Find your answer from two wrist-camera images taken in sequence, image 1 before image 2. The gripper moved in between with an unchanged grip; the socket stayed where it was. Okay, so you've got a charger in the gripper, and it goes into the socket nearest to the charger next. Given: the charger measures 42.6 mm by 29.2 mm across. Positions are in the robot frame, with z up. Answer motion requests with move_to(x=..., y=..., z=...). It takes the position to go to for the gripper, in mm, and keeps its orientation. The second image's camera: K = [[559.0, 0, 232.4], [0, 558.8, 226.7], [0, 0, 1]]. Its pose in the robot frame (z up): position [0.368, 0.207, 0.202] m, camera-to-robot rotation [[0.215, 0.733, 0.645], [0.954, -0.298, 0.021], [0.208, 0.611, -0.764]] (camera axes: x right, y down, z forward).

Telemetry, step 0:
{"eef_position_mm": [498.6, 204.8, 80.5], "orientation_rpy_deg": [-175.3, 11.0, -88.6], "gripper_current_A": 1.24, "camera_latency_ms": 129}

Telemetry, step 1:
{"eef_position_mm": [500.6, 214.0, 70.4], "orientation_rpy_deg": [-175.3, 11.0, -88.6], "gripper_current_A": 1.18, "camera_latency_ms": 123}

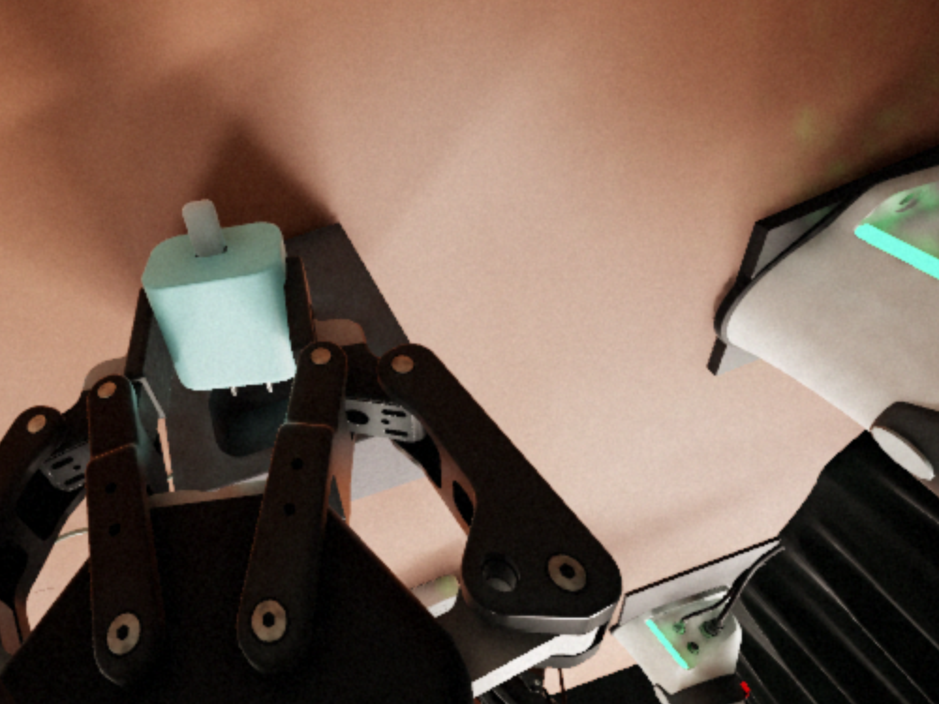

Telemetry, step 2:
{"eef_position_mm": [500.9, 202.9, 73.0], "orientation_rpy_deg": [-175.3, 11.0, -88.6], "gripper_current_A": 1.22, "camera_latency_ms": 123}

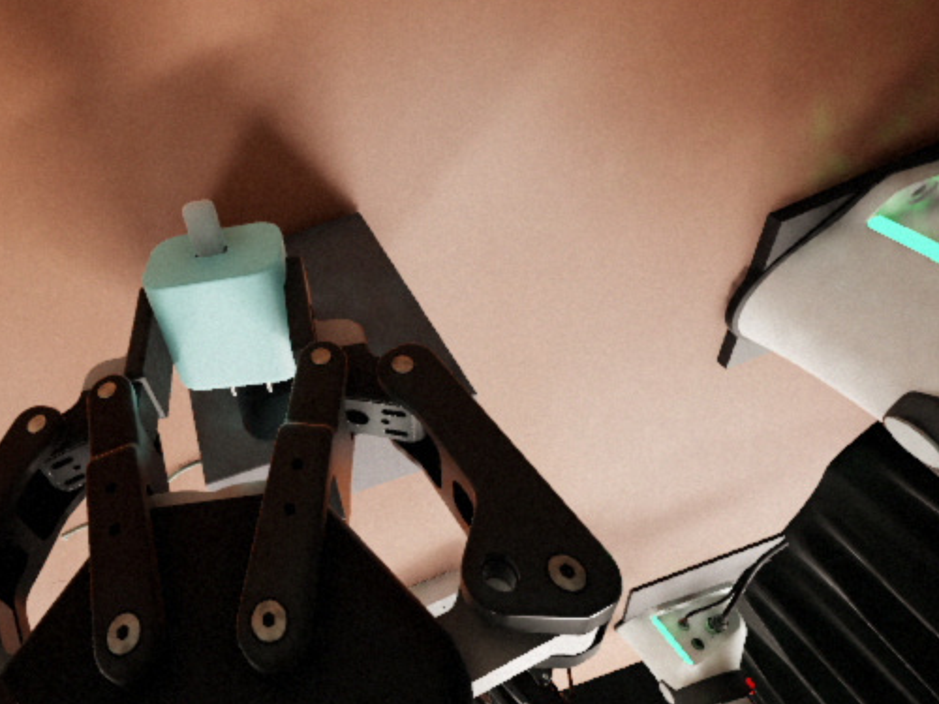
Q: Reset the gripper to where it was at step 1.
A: move_to(x=500.6, y=214.0, z=70.4)
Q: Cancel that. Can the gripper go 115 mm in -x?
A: move_to(x=385.9, y=202.9, z=73.0)
